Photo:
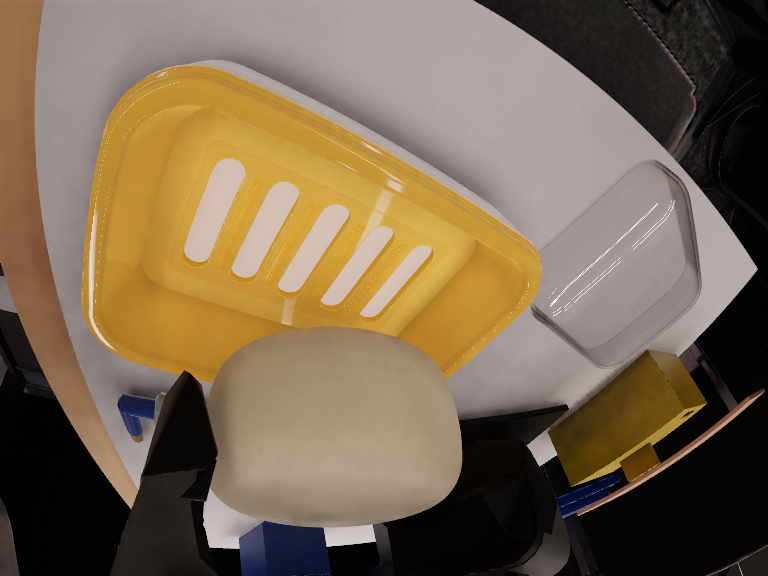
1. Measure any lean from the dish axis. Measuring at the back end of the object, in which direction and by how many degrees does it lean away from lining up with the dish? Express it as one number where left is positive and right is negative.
+6°

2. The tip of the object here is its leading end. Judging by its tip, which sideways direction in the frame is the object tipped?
Right

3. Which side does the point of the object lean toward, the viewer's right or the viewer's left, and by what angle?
The viewer's right, 6°

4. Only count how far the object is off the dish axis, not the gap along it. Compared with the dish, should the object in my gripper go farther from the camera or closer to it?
It should go closer to the camera.

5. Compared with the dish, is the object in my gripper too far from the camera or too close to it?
It's too far from the camera.

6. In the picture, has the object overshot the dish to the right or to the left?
It has overshot to the right.

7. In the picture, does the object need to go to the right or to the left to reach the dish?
It needs to go to the left.

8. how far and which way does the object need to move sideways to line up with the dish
1.4 mm left
